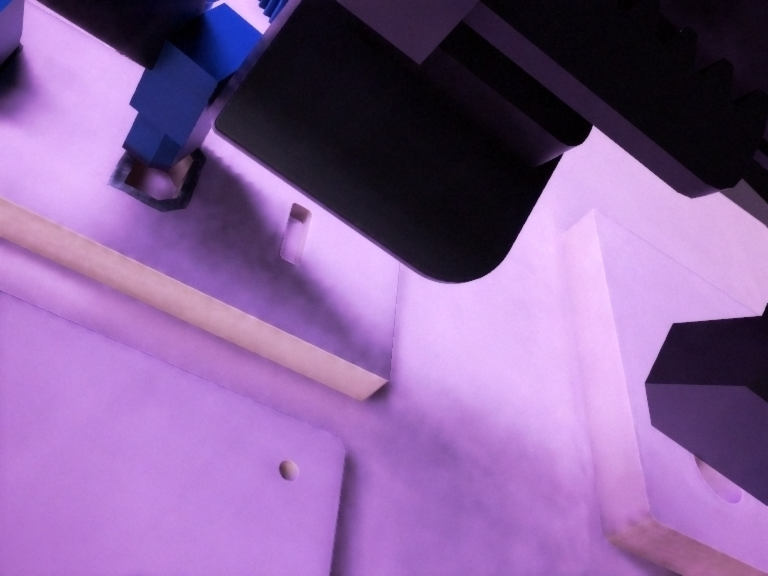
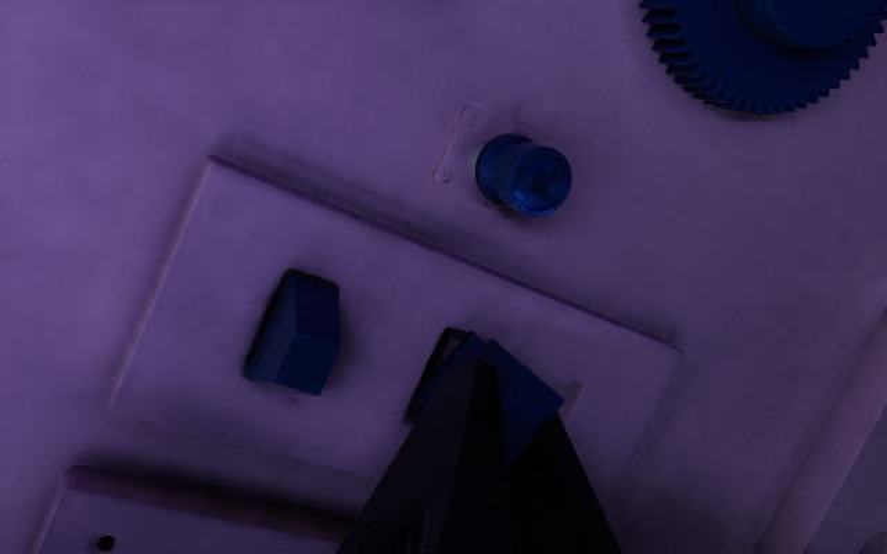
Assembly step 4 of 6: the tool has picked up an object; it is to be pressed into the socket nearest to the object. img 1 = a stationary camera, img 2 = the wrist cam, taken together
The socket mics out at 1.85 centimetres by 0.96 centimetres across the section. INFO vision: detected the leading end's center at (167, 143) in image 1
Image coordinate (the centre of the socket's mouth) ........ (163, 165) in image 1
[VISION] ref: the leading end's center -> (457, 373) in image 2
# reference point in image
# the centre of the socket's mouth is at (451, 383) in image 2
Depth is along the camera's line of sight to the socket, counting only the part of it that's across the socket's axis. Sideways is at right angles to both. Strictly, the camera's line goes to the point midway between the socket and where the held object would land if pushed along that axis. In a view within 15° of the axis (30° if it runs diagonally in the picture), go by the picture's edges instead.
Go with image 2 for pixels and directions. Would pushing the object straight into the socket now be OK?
Not yet. Twist the object 17° anticlockwise, as seen from its tail end. Shift the object 2.3 mm to the left and 2.5 mm away from the viewer. Then push it straight in.
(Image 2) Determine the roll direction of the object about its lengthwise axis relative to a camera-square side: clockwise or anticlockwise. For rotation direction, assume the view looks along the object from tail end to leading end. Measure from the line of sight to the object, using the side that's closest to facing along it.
Anticlockwise
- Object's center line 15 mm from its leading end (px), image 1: (197, 85)
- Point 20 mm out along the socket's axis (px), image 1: (205, 89)
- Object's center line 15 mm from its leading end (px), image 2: (485, 403)
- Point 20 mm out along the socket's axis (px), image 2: (489, 426)
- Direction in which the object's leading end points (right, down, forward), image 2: [-0.34, -0.28, 0.90]
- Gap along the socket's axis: 2.6 mm
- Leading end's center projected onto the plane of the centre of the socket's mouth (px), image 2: (452, 368)
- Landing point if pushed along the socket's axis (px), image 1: (162, 152)
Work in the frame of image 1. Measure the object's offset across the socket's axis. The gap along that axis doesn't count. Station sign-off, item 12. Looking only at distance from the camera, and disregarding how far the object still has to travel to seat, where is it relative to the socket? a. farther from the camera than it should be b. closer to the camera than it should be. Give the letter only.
a
